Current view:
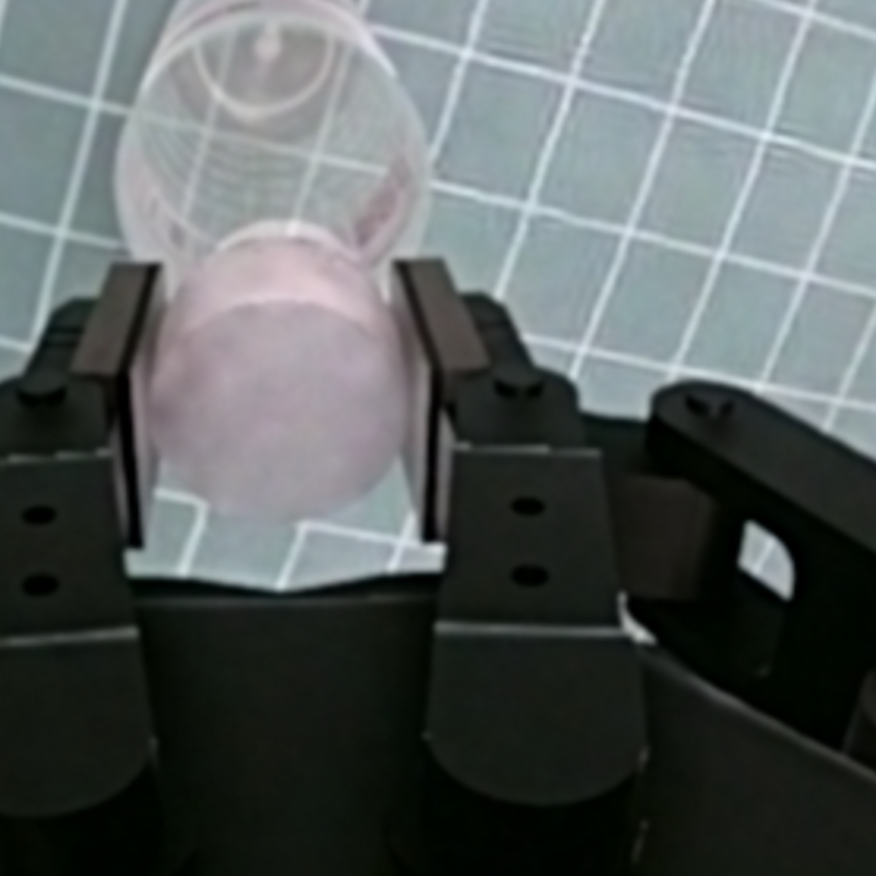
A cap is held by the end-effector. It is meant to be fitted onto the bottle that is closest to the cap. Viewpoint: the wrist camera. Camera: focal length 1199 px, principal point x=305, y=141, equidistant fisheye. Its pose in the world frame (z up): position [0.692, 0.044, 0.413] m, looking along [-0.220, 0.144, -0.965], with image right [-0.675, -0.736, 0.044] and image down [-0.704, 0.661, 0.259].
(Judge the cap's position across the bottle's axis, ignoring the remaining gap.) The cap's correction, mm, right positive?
1 mm
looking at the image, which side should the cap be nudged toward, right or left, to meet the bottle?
right
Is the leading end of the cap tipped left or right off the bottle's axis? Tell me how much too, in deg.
Right, 1°
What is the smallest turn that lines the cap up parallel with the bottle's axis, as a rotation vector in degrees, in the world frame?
[1, 0, 0]
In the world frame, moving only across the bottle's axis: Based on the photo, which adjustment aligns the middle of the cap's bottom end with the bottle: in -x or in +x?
-x
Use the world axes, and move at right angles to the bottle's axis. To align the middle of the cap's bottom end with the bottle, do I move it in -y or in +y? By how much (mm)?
+y, 3 mm
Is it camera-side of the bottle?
Yes.
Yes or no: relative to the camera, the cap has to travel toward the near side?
No
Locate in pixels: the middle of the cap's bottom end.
x=278, y=343
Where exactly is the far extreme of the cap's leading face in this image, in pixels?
x=284, y=444
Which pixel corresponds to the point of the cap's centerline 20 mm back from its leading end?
x=279, y=415
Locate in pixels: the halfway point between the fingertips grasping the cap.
x=279, y=346
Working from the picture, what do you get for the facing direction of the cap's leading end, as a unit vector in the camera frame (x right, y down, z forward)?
[-0.03, -0.26, 0.96]
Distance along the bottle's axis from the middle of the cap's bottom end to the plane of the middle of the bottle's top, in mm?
27 mm
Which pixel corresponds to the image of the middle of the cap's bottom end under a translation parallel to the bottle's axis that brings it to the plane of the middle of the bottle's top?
x=274, y=269
